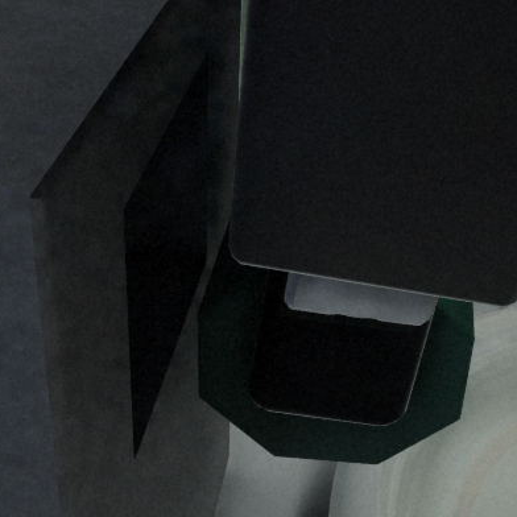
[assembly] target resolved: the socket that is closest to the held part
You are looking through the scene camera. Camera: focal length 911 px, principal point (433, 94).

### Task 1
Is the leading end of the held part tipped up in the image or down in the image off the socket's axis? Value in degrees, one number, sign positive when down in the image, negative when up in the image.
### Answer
+1

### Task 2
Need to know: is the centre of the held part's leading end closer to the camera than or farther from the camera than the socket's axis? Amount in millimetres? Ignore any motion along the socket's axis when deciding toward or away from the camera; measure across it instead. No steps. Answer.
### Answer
21.0 mm farther

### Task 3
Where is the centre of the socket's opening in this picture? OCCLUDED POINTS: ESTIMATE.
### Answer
(174, 240)

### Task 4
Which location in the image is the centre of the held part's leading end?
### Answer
(226, 266)

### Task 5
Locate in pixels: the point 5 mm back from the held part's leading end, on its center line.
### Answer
(257, 269)

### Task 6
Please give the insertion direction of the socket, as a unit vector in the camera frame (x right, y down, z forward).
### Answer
[-0.99, -0.11, -0.05]

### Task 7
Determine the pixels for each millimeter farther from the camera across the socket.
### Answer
1.5

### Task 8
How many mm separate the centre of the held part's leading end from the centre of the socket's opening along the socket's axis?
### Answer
4.4 mm

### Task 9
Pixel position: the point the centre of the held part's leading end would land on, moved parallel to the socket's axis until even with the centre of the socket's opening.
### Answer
(198, 264)
